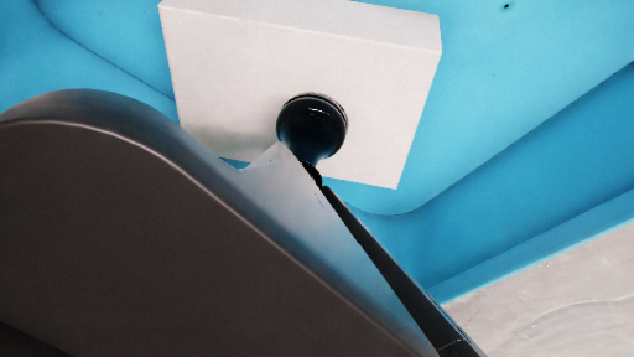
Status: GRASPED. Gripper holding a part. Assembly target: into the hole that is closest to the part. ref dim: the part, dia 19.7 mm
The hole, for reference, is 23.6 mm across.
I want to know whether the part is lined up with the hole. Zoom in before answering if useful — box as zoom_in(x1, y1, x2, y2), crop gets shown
zoom_in(230, 0, 450, 220)
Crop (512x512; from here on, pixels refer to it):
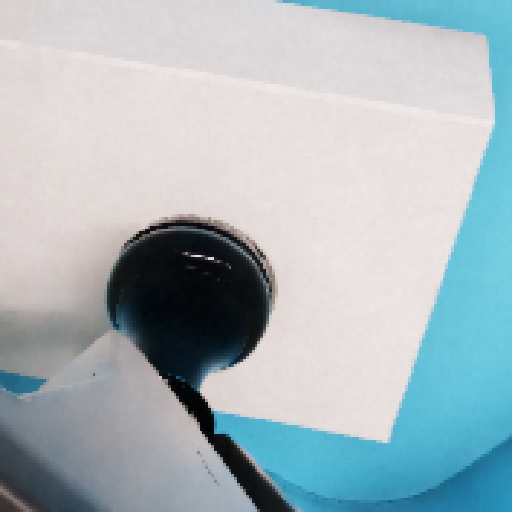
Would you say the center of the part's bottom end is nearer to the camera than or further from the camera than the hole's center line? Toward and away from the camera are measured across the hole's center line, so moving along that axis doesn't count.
nearer
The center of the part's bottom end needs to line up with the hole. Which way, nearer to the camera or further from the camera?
further
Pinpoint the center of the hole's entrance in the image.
(195, 285)
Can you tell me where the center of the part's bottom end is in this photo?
(194, 281)
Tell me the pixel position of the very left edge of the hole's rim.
(117, 262)
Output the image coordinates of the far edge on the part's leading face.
(177, 340)
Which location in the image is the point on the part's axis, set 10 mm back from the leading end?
(179, 331)
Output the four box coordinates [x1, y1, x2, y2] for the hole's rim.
[115, 215, 276, 347]
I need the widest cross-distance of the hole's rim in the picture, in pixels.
163 px
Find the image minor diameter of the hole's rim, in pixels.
129 px
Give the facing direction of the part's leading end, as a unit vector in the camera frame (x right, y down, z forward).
[0.16, -0.67, 0.72]
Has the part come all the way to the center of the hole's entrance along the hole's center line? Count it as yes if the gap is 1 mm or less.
no
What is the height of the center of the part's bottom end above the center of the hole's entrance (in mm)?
17.2 mm
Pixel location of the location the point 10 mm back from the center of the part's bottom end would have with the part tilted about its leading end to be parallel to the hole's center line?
(179, 333)
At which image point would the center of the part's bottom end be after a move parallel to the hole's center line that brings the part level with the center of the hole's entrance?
(216, 206)
